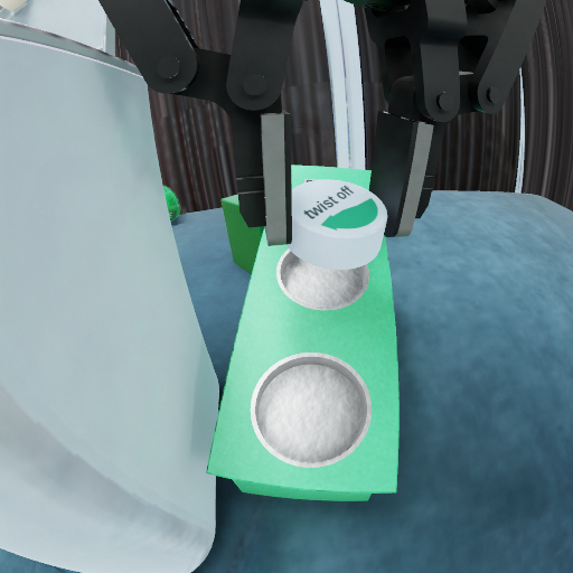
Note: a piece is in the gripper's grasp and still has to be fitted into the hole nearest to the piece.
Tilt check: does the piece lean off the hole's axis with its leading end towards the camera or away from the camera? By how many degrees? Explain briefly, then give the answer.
If it were straight, the piece would be seen about 47° from end-on
It's seen about 52° from end-on
Its rear end leans 52 - 47 = 5° away from the camera, so its leading end points towards the camera
Answer: 5 degrees towards
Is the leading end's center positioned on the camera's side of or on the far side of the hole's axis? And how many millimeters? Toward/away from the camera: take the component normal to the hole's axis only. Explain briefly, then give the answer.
Leading end at (332, 234), hole at (323, 270)
Gap along the axis ≈ 22.6 mm
Pushed straight in, it lands at (327, 276)
Its miss has a component of 5.8 px towards the camera
Scale that way ≈ 1.95 px/mm
Offset = 5.8 / 1.95 = 3.0 mm
Answer: 3.0 mm to the camera's side
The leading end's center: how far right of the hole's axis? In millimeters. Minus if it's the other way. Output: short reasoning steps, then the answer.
Leading end at (332, 234), hole at (323, 270)
Gap along the axis ≈ 22.6 mm
Pushed straight in, it lands at (327, 276)
Its miss has a component of 5.2 px right
Scale that way ≈ 2.53 px/mm
Offset = 5.2 / 2.53 = 2.1 mm
Answer: 2.1
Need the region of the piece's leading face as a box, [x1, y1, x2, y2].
[283, 206, 380, 269]
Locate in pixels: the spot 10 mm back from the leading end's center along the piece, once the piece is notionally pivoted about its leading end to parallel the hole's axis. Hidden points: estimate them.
(334, 210)
